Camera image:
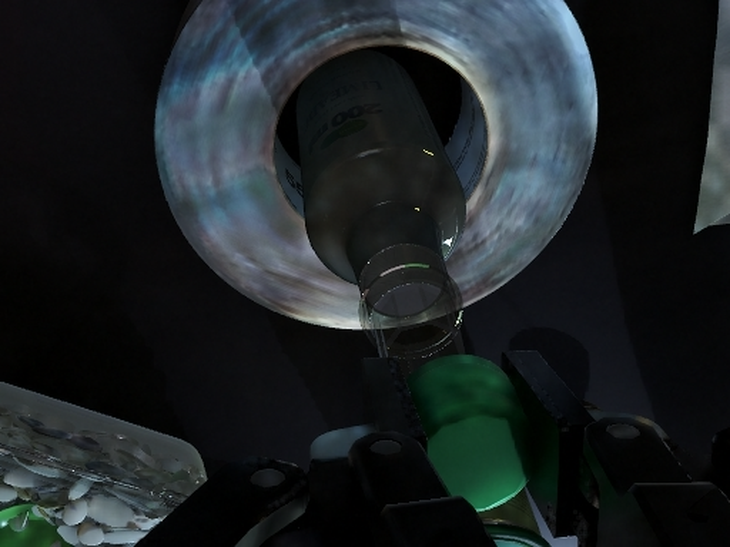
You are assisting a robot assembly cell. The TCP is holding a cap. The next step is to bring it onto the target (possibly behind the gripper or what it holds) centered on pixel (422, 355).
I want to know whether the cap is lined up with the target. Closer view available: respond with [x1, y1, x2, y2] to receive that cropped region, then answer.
[300, 240, 590, 530]
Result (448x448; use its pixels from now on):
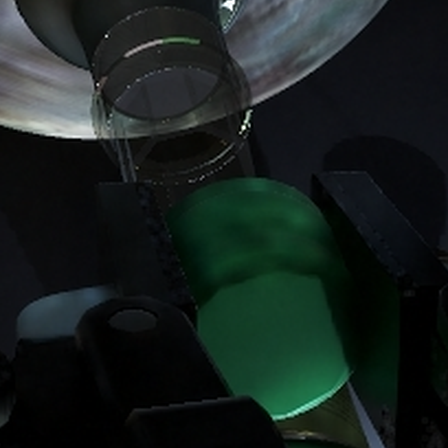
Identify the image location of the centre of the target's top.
(190, 178)
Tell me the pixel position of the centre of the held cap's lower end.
(237, 256)
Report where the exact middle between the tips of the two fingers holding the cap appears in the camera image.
(230, 244)
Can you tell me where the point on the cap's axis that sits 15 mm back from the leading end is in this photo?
(262, 328)
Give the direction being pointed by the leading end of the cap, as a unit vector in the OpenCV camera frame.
[-0.11, -0.45, 0.89]
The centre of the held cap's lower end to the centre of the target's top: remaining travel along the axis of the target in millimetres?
20.3 mm
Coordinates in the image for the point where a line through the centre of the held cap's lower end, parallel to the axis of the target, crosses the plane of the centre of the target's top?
(210, 164)
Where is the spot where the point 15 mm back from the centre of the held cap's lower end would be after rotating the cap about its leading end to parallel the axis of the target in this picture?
(261, 337)
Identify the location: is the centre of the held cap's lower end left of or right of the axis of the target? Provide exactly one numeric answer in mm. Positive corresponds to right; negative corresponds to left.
3.5
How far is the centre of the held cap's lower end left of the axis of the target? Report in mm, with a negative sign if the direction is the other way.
-3.5
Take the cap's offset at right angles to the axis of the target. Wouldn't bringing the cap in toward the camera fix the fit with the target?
No
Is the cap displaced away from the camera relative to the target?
No
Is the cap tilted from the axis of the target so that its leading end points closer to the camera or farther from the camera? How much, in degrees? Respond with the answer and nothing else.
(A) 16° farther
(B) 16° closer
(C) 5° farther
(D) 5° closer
C
